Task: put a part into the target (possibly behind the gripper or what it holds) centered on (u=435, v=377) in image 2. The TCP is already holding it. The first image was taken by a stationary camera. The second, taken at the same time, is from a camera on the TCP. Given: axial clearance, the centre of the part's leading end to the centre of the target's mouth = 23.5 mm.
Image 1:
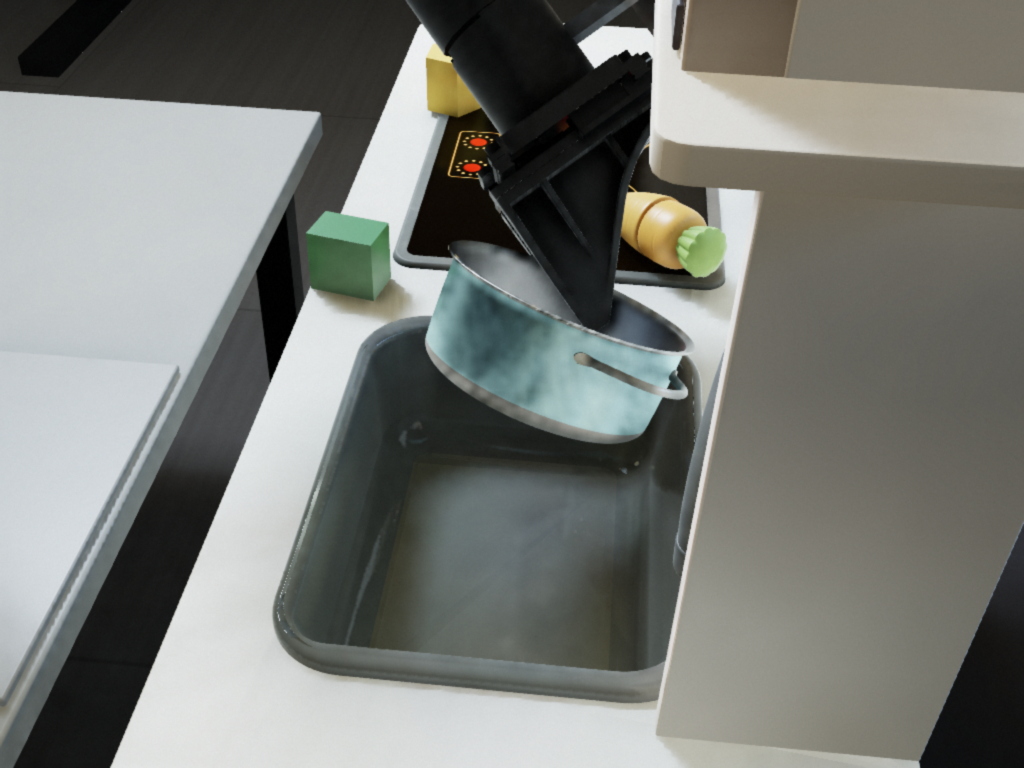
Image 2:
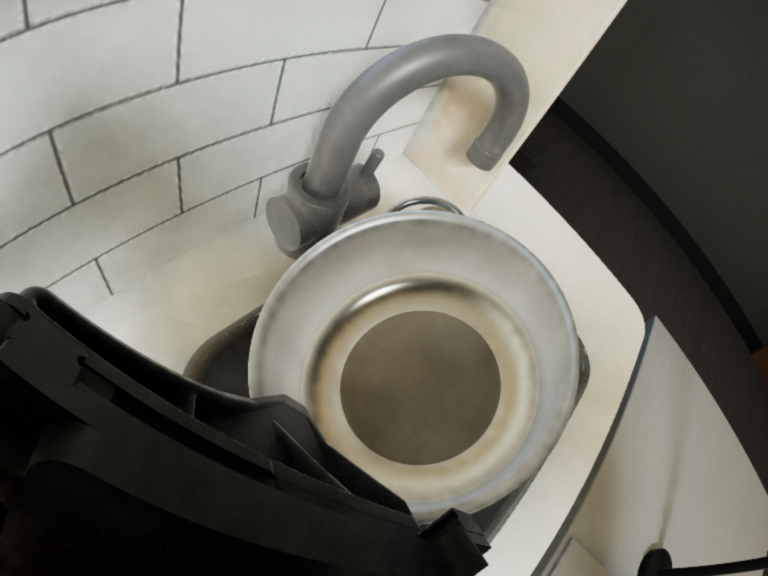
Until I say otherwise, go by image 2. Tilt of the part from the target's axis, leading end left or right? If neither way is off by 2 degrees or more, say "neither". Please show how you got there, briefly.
Leading end at (419, 384)
50 mm back along its center line: (407, 348)
If it were straight, that would be at (475, 344)
The difference has a component of 60.4 px left
At about 2.48 px/mm, that's 60.4 / 2.48 = 24.4 mm
Its back end leans asin(24.4 / 50) = 29° that way, so its leading end points right
Answer: right
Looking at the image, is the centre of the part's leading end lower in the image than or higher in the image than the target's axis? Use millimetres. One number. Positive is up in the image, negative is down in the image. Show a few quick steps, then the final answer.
Leading end at (419, 384), target at (435, 377)
Gap along the axis ≈ 23.5 mm
Pushed straight in, it lands at (400, 396)
Its miss has a component of 23.0 px down in the image
Scale that way ≈ 1.76 px/mm
Offset = 23.0 / 1.76 = 13.1 mm
Answer: -13.1
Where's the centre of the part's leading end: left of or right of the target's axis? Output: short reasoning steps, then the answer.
Leading end at (419, 384), target at (435, 377)
Gap along the axis ≈ 23.5 mm
Pushed straight in, it lands at (400, 396)
Its miss has a component of 36.3 px left
Scale that way ≈ 1.69 px/mm
Offset = 36.3 / 1.69 = 21.5 mm
Answer: left
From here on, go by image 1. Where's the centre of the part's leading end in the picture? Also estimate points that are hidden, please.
(529, 396)
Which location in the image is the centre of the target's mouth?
(510, 467)
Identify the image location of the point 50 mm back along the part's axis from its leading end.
(570, 299)
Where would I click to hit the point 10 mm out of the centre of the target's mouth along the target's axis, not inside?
(510, 451)
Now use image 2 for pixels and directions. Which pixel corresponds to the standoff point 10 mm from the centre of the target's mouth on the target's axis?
(444, 371)
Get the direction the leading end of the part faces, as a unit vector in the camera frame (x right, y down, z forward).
[0.16, 0.48, 0.86]
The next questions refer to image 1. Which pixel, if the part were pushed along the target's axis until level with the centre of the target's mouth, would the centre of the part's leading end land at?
(527, 434)
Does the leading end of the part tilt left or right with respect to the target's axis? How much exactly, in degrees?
left, 20 degrees
